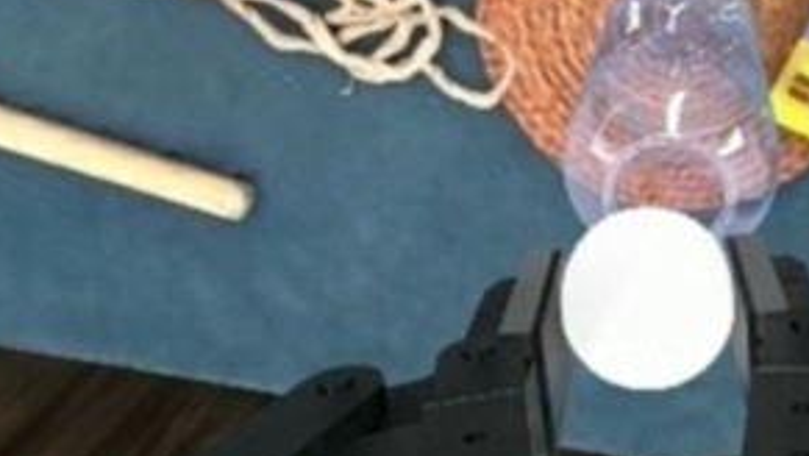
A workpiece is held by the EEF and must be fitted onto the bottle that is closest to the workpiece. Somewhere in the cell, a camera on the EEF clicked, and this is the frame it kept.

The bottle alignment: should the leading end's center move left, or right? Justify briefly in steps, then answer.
Leading end at (648, 289), bottle at (669, 196)
Gap along the axis ≈ 39.5 mm
Pushed straight on, it lands at (657, 199)
Its miss has a component of 11.5 px left
Scale that way ≈ 4.41 px/mm
Offset = 11.5 / 4.41 = 2.6 mm
=> Right
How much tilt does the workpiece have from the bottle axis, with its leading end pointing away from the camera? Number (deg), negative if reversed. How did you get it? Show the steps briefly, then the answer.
Leading end at (648, 289)
10 mm back along its center line: (647, 304)
If it were straight, that would be at (644, 319)
The difference has a component of 13.6 px closer to the camera
At about 4.87 px/mm, that's 13.6 / 4.87 = 2.8 mm
Its tail end leans asin(2.8 / 10) = 16° that way, so its leading end points farther from the camera
=> 16
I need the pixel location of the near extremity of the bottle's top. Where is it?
(675, 133)
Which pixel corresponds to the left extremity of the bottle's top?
(601, 190)
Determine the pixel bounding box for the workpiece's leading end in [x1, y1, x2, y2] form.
[563, 206, 732, 371]
